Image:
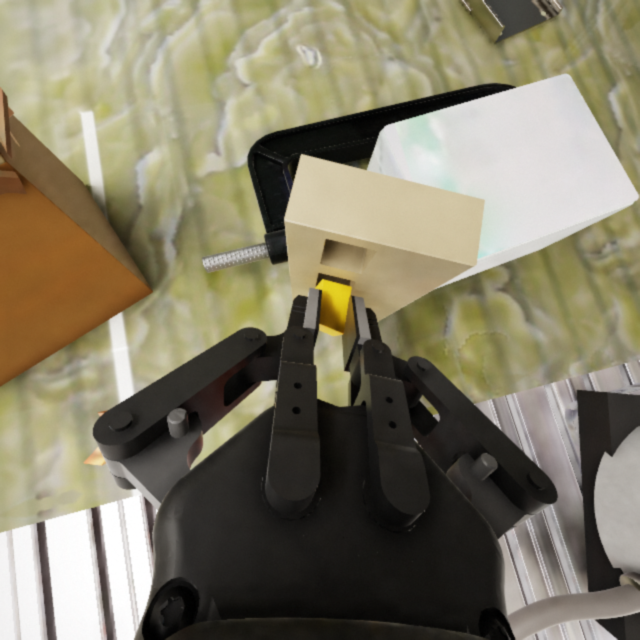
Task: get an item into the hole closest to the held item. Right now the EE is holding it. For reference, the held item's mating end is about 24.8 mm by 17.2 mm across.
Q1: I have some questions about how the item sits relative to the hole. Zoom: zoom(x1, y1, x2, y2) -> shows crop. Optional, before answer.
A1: zoom(280, 260, 390, 370)
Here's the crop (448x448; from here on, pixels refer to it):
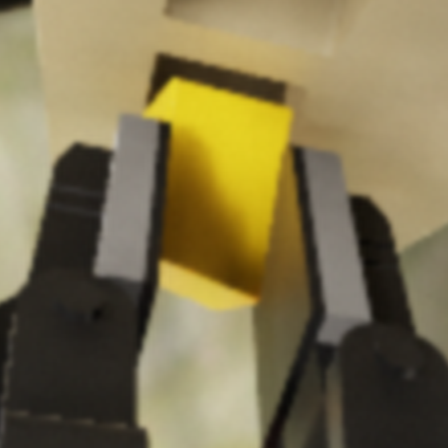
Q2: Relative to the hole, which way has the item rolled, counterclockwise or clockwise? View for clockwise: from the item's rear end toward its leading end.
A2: Clockwise
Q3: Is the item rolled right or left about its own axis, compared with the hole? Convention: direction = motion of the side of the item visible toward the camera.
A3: Right
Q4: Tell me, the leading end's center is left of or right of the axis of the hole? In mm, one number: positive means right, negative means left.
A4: -0.6
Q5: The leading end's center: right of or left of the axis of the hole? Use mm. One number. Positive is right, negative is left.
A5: -0.6
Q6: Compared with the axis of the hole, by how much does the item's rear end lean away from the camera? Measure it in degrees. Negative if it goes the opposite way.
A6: 1.6
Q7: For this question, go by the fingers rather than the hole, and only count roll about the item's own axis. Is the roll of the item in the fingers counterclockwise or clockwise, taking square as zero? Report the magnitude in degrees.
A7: Clockwise, 5.0 deg
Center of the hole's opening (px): [220, 100]
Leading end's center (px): [213, 111]
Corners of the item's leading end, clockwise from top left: [175, 76], [295, 107], [246, 142], [141, 115]
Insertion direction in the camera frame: [0.21, -0.96, 0.17]
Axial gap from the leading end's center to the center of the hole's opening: 1.3 mm
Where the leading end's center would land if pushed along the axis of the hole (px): [215, 103]
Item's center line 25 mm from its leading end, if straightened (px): [176, 280]
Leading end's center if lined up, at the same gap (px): [218, 109]
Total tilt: 1.8 deg
